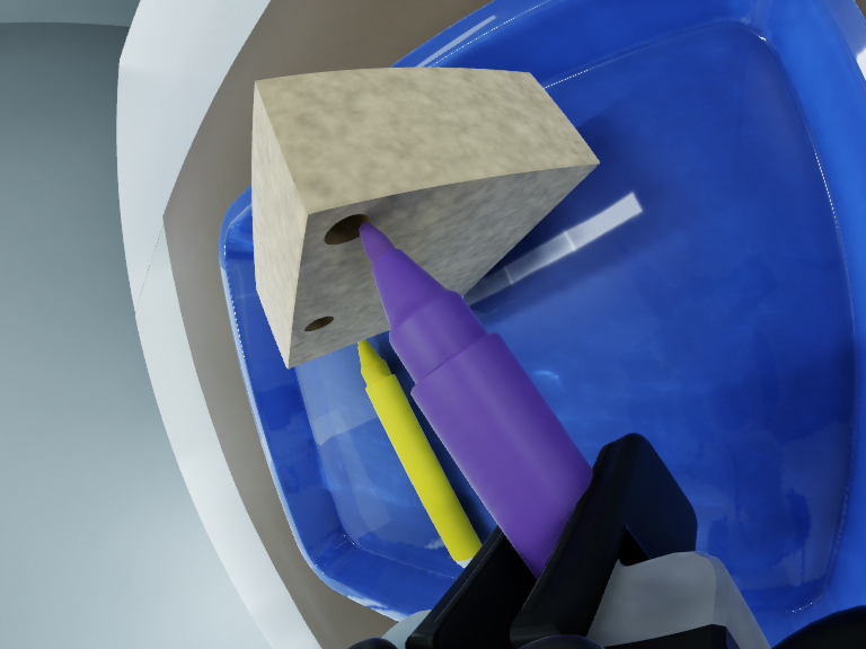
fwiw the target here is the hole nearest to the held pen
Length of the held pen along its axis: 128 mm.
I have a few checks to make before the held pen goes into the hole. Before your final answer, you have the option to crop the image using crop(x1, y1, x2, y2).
crop(280, 180, 490, 390)
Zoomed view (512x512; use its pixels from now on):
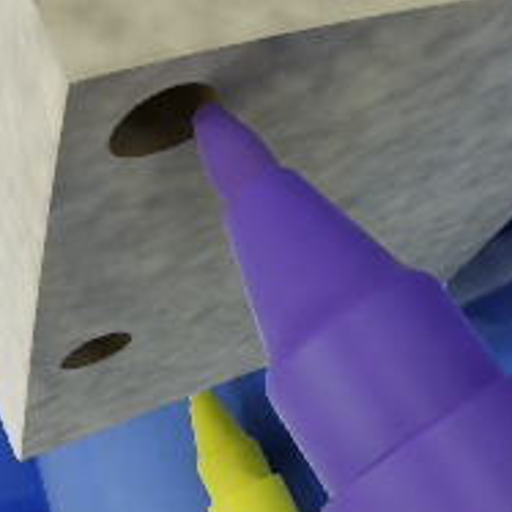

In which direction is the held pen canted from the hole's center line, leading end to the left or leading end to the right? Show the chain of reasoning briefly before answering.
Leading end at [201, 106]
30 mm back along its center line: [451, 478]
If it were straight, that would be at [400, 511]
The difference has a component of 58.5 px to the right
At about 16.55 px/mm, that's 58.5 / 16.55 = 3.5 mm
Its back end leans asin(3.5 / 30) = 7° that way, so its leading end points to the left
Final answer: Left

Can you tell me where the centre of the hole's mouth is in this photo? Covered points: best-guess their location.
[167, 121]

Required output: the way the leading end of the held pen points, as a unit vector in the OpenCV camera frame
[-0.54, -0.80, 0.24]

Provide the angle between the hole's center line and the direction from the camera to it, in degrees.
63°

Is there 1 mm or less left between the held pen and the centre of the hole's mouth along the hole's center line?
Yes

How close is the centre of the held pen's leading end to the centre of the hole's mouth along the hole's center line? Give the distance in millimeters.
0.2 mm

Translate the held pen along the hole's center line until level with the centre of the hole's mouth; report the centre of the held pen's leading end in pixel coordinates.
[200, 104]
